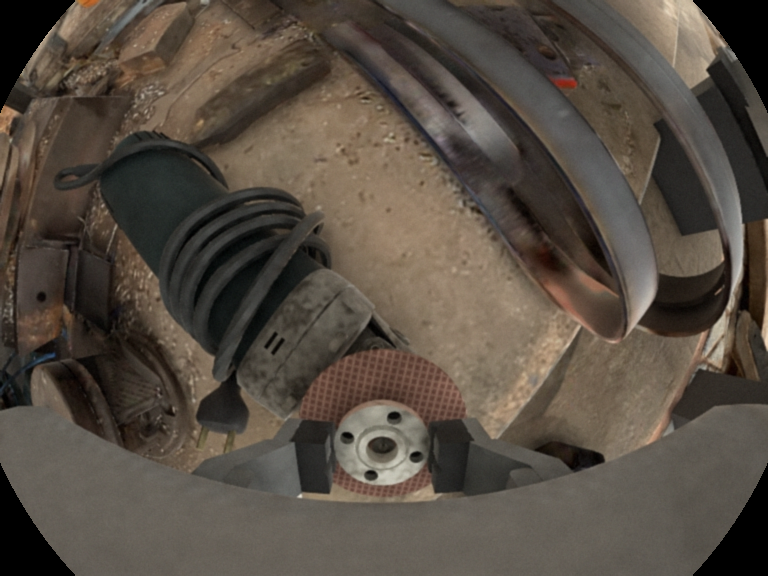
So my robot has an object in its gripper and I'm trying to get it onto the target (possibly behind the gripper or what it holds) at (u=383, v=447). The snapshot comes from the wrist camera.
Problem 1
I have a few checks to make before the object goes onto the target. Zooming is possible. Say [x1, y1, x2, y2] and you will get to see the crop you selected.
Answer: [330, 380, 470, 520]
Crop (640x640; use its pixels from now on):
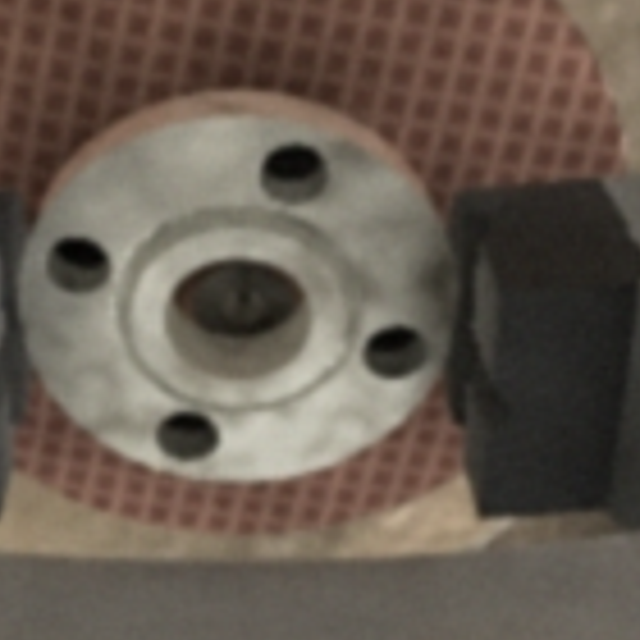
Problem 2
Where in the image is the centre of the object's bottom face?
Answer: (238, 279)
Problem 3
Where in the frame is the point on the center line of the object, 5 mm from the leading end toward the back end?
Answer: (238, 313)
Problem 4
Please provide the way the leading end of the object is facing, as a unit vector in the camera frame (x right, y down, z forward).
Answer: [-0.01, 0.03, 1.00]
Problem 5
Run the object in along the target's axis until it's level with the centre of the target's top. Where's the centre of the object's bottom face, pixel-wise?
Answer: (238, 269)
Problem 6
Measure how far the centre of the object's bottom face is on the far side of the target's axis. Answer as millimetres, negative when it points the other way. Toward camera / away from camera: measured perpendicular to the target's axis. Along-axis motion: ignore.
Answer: -3.3
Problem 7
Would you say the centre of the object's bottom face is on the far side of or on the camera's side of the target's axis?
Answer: Camera's side
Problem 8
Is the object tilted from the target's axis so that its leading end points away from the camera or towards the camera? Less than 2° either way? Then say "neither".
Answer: neither
